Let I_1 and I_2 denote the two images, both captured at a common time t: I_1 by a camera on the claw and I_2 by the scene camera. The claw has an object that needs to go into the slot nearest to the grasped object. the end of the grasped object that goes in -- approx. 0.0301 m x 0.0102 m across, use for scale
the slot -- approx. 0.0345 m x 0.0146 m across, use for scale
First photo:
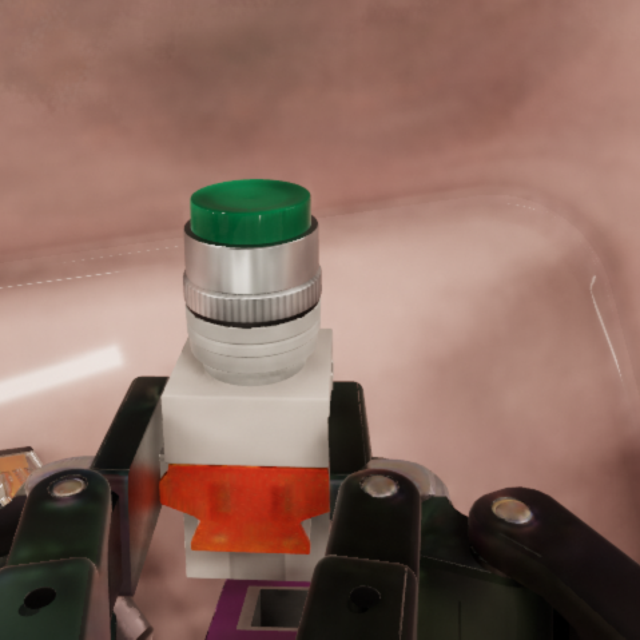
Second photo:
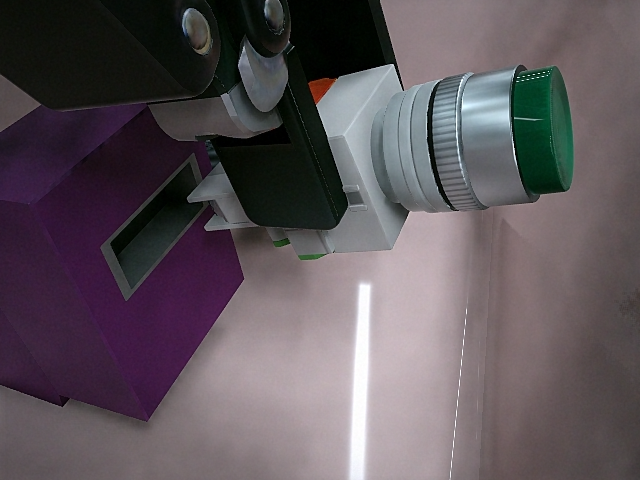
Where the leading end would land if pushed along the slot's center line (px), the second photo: [189, 176]

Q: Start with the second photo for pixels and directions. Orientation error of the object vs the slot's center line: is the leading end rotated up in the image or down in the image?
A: Down

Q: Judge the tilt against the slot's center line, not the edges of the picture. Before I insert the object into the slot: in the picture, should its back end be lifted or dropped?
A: Dropped
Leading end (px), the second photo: [226, 180]
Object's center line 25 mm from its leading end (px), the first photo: [257, 458]
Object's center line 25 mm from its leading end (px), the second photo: [306, 168]
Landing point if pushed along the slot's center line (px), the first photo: [261, 617]

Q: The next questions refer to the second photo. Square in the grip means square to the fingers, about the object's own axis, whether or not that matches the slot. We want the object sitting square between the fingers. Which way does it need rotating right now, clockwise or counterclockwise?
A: It needs rotating counterclockwise, by 3°.

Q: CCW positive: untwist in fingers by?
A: +3°
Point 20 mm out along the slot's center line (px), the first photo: [332, 513]
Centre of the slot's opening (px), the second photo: [161, 222]
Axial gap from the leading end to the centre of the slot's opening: 11.4 mm
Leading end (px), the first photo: [260, 562]

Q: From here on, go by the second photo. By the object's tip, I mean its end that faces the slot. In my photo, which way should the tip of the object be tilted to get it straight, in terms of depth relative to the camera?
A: Toward the camera

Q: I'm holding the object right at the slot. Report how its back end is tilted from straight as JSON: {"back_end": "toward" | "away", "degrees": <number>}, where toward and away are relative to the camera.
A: {"back_end": "toward", "degrees": 11}
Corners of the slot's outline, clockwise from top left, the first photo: [260, 588], [412, 592], [416, 630], [250, 626]
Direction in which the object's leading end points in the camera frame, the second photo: [-0.84, 0.06, 0.54]

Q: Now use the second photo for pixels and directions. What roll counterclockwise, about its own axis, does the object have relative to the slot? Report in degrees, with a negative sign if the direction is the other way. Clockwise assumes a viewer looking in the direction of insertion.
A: +1
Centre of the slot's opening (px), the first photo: [334, 608]

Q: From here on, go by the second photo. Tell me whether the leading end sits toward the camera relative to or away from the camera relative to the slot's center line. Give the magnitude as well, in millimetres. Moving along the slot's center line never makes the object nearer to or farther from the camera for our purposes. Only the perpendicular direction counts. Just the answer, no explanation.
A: 9.4 mm away

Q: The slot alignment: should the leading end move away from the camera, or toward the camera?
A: Toward
